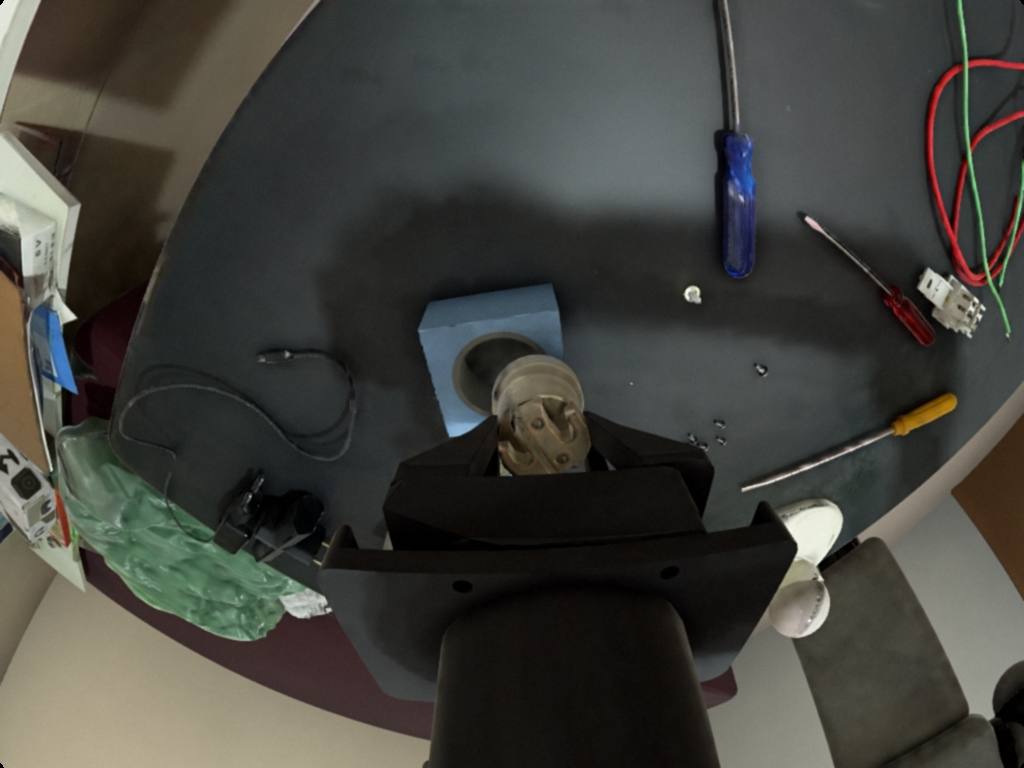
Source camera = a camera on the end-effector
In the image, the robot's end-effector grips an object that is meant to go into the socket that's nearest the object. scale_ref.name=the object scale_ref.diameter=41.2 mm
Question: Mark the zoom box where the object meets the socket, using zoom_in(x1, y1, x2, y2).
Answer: zoom_in(420, 290, 650, 520)
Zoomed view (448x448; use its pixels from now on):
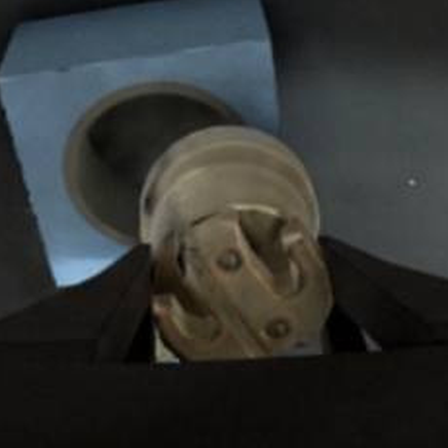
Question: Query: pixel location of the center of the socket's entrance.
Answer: x=161, y=171
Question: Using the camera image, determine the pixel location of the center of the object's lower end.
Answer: x=227, y=207
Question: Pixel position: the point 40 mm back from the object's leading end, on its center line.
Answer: x=238, y=296
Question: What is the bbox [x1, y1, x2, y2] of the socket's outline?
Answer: [74, 93, 247, 242]
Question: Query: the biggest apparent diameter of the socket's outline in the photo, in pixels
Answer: 173 px
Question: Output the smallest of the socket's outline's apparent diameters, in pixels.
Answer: 149 px
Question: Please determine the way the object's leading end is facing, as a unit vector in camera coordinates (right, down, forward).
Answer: [0.00, -0.40, 0.91]
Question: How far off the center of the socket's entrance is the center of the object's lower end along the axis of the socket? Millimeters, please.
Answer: 10.1 mm
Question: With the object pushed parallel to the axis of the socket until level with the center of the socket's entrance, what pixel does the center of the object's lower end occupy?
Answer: x=224, y=183
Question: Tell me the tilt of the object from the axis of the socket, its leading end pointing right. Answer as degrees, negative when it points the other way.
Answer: 0
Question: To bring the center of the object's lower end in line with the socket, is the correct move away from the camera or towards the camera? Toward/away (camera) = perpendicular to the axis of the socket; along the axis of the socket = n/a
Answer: towards
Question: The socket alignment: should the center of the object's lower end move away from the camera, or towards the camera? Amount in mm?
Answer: towards, 4.4 mm
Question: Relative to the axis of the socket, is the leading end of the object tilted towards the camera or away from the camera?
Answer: away
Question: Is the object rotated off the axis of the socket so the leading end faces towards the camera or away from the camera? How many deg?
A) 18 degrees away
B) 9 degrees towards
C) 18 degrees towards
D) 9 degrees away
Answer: D
